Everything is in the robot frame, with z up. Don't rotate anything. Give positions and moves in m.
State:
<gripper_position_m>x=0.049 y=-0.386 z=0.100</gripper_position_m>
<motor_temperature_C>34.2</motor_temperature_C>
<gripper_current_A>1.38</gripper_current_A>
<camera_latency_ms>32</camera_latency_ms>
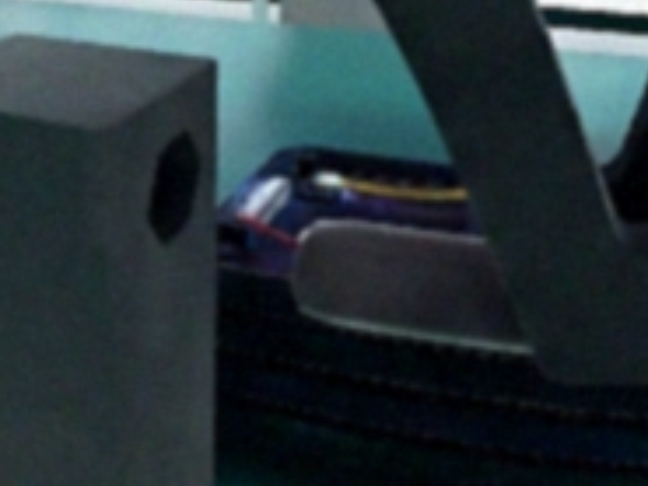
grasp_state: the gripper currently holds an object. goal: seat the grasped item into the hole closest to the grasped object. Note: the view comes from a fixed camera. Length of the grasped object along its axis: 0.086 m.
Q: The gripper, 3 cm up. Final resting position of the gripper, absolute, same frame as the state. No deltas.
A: x=0.049 y=-0.386 z=0.130
